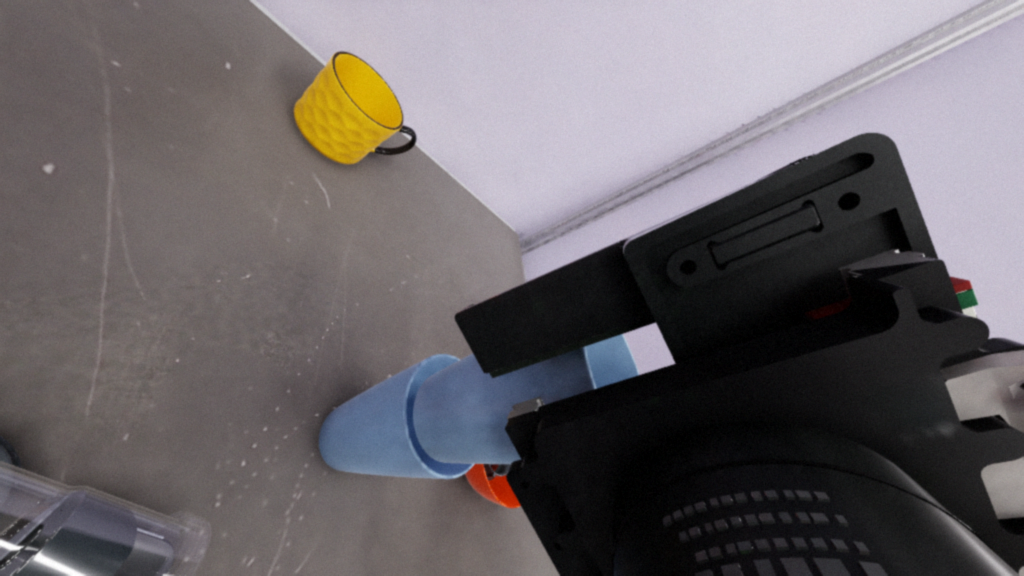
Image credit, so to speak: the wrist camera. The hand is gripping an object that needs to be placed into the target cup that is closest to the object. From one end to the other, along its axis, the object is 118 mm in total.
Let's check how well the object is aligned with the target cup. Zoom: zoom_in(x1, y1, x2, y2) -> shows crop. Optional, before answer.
zoom_in(190, 56, 710, 576)
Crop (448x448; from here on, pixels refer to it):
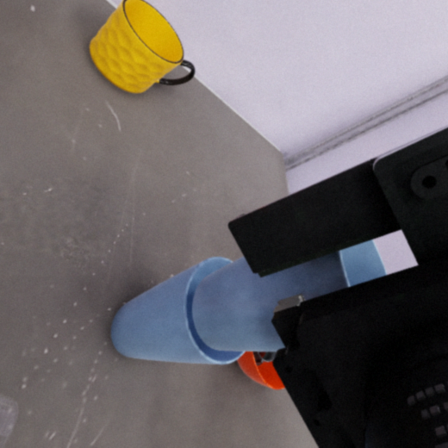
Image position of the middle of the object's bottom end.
(220, 309)
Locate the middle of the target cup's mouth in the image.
(225, 306)
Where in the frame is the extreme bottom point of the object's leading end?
(227, 349)
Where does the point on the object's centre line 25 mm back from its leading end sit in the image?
(245, 303)
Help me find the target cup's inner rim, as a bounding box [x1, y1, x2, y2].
[186, 258, 255, 360]
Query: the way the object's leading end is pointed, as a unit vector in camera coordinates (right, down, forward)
[-0.81, 0.36, 0.47]
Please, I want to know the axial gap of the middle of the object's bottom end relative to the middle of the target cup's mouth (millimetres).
15.3 mm
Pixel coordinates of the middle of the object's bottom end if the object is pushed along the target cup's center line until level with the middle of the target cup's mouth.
(206, 312)
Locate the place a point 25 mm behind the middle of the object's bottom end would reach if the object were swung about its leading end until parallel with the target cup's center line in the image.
(246, 303)
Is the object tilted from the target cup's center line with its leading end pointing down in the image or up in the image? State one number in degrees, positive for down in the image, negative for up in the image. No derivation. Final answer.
0.8
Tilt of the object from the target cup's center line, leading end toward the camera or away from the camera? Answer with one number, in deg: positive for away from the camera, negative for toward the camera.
1.1
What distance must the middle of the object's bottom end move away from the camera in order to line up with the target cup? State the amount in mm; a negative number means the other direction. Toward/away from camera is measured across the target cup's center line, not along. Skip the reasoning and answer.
22.0
